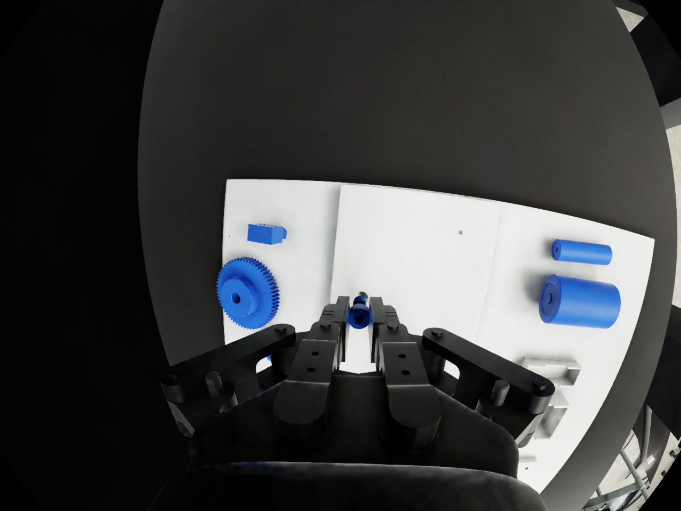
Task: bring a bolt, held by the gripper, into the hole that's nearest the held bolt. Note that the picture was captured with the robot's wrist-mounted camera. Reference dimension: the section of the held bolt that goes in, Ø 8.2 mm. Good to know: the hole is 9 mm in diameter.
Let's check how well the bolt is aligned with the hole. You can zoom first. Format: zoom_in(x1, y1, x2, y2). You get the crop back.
zoom_in(300, 250, 400, 350)
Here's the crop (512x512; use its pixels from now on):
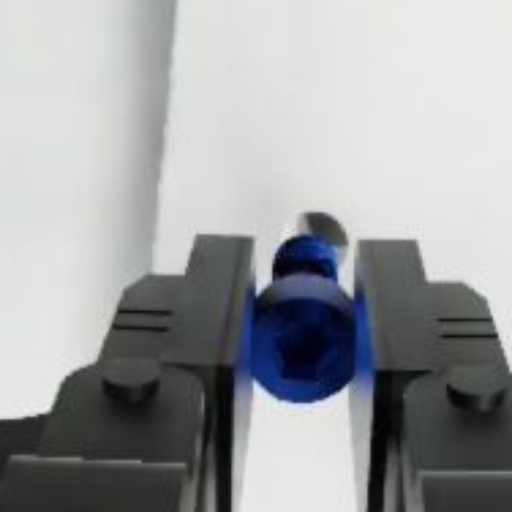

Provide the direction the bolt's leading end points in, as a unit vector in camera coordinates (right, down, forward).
[0.08, -0.18, 0.98]

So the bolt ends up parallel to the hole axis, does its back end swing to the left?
yes

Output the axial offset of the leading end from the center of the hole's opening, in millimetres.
8.5 mm

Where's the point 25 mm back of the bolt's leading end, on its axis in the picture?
(303, 340)

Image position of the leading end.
(305, 263)

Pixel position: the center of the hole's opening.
(314, 244)

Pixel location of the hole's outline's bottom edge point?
(313, 276)

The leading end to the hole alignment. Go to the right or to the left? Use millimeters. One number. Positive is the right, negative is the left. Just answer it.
-0.8

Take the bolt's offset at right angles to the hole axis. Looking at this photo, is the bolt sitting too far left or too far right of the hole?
It's sitting too far right.
